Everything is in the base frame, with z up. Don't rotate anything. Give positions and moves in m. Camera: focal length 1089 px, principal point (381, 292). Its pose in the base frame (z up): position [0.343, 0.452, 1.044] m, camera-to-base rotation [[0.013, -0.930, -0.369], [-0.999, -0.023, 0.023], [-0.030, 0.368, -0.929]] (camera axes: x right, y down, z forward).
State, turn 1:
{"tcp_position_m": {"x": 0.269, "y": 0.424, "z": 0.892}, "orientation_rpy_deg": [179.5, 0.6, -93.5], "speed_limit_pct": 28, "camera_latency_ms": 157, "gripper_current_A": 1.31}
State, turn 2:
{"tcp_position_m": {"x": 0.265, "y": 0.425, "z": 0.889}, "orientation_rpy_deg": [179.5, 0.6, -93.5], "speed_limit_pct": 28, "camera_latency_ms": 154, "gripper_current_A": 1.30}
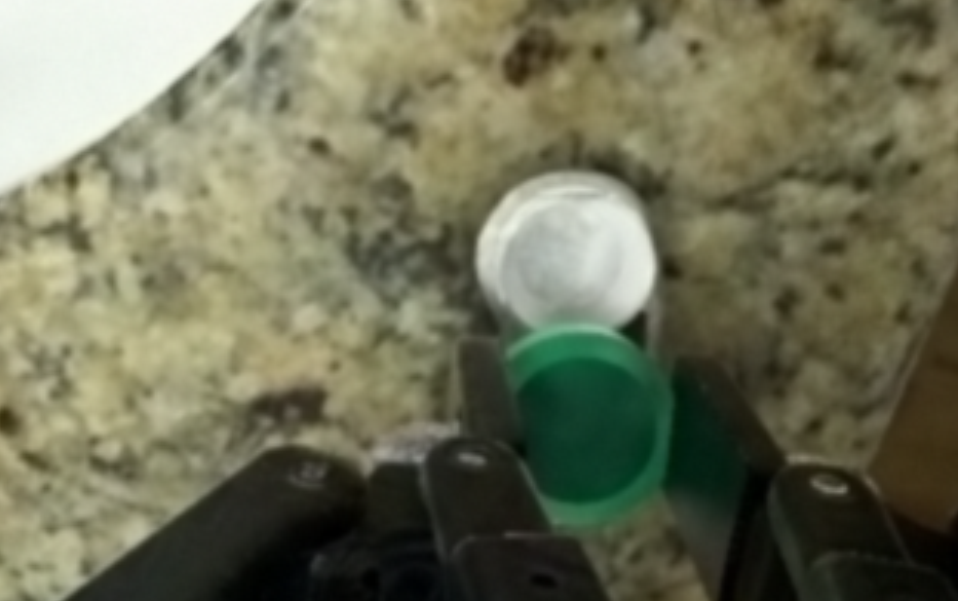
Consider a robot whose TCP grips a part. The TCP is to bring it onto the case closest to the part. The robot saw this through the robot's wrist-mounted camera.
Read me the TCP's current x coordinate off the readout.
0.265
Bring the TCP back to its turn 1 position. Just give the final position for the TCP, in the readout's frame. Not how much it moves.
{"x": 0.269, "y": 0.424, "z": 0.892}
